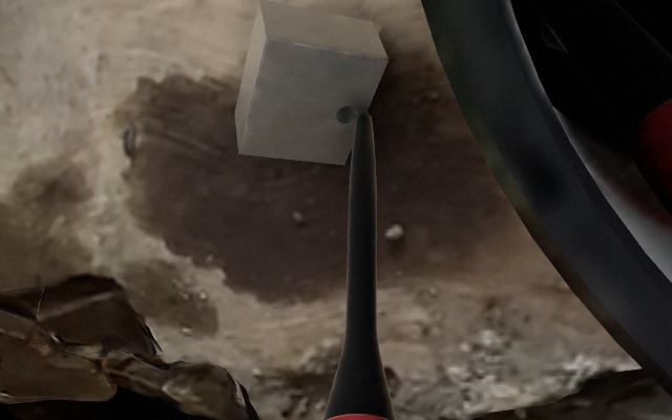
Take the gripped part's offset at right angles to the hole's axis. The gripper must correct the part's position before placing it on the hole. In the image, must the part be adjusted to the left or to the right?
To the left
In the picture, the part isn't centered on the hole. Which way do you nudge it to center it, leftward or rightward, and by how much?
Leftward, 5.8 mm
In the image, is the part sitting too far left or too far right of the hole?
Right
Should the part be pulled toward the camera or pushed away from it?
pulled
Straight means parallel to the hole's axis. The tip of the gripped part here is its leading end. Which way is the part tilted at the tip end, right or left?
Right
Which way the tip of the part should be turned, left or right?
It should be turned to the left.
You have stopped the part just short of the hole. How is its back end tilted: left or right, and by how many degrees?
Left, 10°
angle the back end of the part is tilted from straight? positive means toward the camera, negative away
+13°
